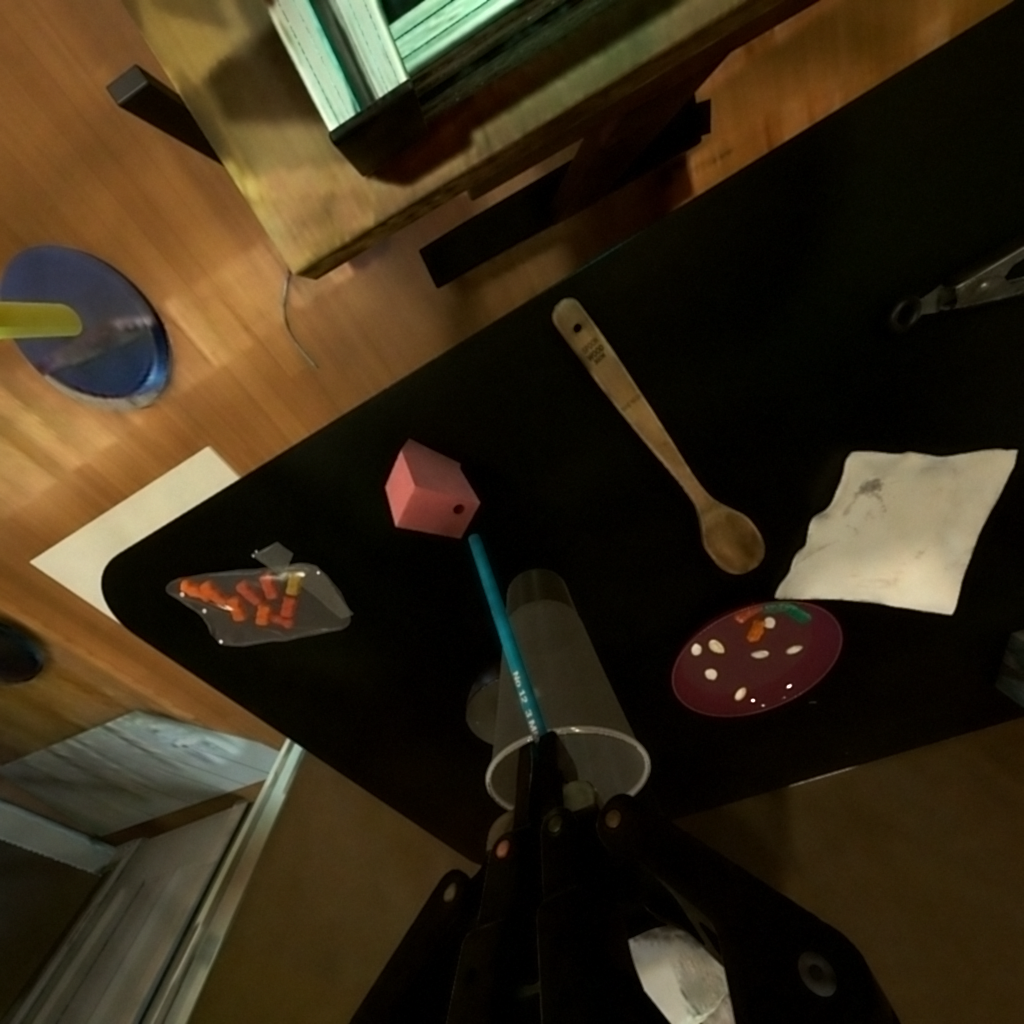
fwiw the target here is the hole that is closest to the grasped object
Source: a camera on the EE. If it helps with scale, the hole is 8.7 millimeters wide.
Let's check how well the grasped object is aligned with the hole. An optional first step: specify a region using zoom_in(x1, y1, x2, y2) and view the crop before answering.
zoom_in(420, 500, 520, 600)
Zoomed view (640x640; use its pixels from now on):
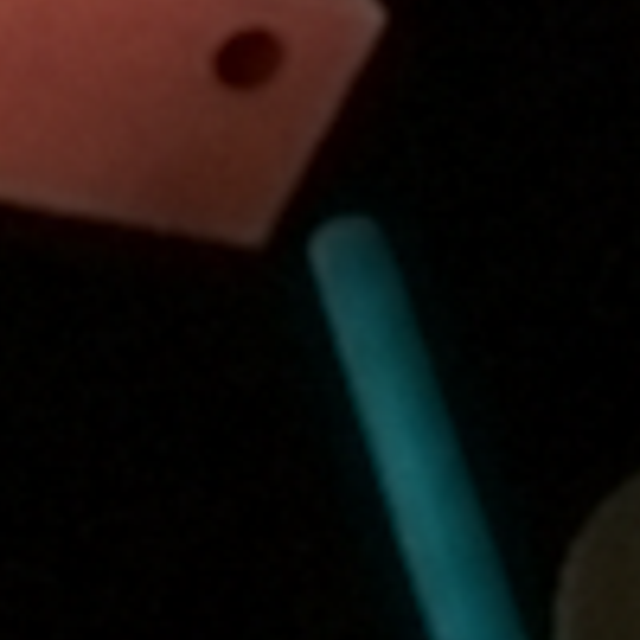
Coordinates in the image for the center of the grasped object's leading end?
(345, 237)
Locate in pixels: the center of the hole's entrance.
(250, 59)
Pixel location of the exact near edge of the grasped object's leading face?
(334, 217)
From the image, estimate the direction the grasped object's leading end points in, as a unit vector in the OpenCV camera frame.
[-0.32, -0.71, 0.63]
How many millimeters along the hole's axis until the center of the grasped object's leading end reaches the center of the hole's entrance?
30.0 mm
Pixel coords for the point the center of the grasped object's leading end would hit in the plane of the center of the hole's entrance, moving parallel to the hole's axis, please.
(259, 67)
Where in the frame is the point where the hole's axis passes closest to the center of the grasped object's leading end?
(335, 228)
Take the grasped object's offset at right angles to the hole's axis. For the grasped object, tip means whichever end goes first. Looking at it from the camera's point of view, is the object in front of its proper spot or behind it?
behind
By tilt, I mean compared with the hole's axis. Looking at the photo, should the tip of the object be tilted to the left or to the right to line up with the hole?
To the left.
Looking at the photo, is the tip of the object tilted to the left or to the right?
To the right.
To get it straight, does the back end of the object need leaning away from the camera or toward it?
Toward the camera
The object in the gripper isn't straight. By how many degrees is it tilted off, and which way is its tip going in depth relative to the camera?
8°, tip toward the camera
